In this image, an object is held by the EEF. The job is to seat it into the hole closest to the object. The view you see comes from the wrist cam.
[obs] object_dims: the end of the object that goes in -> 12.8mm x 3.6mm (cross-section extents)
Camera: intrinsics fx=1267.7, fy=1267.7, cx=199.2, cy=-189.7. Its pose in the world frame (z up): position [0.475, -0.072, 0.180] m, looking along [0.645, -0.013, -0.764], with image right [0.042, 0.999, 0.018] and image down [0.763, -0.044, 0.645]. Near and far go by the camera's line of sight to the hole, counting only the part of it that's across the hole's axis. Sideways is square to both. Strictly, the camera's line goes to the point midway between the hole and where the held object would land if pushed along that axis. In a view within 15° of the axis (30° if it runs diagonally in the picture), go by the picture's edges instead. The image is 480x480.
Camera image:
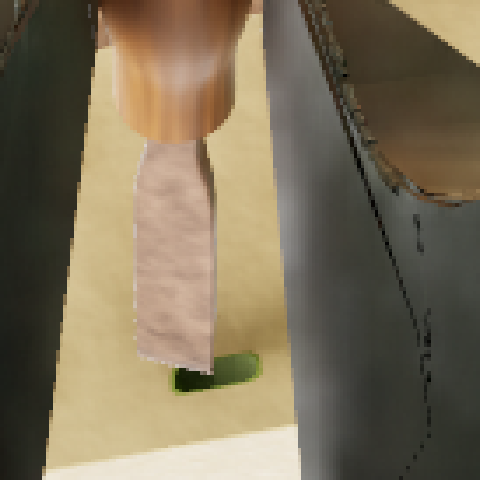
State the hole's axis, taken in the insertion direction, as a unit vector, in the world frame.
[0.98, 0.21, 0.00]

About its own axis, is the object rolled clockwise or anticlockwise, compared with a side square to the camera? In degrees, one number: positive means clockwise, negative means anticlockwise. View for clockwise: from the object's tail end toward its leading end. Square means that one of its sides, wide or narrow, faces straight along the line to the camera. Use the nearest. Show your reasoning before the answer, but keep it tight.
Across its leading end, its midline runs from (137, 355) to (212, 373)
Square to the camera, that would run from (136, 364) to (213, 364)
So it's rolled about 14° clockwise
So: 14

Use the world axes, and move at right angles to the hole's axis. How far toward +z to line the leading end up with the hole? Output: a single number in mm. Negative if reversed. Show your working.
Move to the right ≈ 5.0 mm, along [-0.19, 0.87, -0.45]
Move further from the camera ≈ -3.0 mm, along [0.10, -0.44, -0.89]
z: 5.0 × -0.45 + -3.0 × -0.89 = 0.4 mm
So: 0.4

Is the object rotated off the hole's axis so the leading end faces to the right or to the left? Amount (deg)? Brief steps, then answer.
Leading end at (175, 364)
50 mm back along its center line: (176, 191)
If it were straight, that would be at (80, 200)
The difference has a component of 88.0 px to the right
At about 7.25 px/mm, that's 88.0 / 7.25 = 12.1 mm
Its tail end leans asin(12.1 / 50) = 14° that way, so its leading end points to the left
So: left, 14 degrees

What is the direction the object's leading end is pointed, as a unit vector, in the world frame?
[1.00, -0.06, 0.01]

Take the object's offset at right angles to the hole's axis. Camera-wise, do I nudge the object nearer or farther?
nearer

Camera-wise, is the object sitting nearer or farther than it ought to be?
farther

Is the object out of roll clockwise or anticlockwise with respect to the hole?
clockwise

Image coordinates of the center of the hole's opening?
(215, 373)

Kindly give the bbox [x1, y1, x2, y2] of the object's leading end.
[138, 353, 212, 375]

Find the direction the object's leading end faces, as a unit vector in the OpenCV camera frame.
[-0.02, 0.77, 0.64]

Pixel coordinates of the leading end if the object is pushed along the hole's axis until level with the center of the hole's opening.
(181, 376)
